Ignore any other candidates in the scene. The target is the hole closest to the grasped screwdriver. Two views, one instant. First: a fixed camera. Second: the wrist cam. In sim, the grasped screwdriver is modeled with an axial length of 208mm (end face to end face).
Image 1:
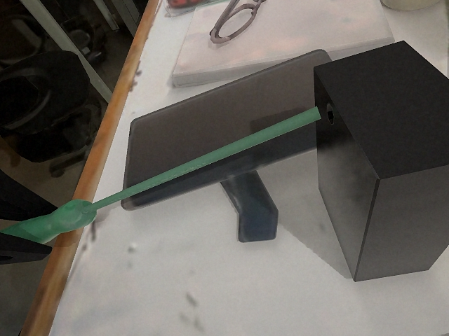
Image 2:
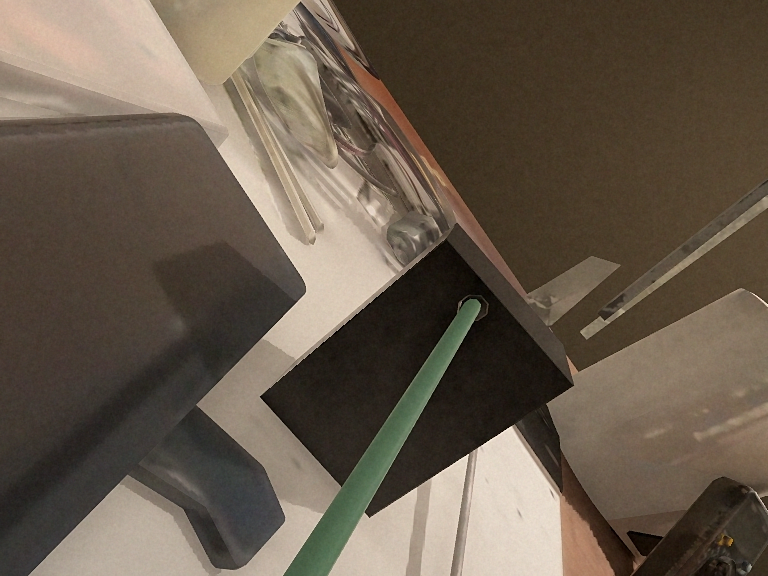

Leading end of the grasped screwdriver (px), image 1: [319, 112]
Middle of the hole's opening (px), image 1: [330, 114]
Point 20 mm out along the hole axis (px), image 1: [276, 128]
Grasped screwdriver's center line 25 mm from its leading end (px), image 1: [257, 137]
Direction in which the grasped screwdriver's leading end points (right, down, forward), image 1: [0.88, -0.35, -0.33]
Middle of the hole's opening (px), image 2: [472, 308]
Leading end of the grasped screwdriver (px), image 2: [472, 306]
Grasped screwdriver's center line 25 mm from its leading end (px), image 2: [448, 345]
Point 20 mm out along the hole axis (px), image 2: [467, 330]
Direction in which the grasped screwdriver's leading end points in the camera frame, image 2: [0.39, -0.36, 0.85]
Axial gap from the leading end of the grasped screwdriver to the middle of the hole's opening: 3.6 mm
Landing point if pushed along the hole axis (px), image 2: [473, 302]
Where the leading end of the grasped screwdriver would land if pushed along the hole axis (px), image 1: [329, 109]
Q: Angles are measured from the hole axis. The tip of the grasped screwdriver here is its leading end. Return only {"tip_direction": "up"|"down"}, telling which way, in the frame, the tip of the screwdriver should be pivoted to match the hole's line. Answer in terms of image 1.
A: {"tip_direction": "down"}
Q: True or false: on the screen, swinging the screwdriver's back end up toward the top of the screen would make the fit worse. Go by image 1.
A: False
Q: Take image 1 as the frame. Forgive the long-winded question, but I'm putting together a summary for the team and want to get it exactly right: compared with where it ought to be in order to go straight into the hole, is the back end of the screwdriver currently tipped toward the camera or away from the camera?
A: Away
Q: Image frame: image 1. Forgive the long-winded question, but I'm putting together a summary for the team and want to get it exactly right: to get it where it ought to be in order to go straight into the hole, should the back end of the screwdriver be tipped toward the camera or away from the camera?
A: Toward
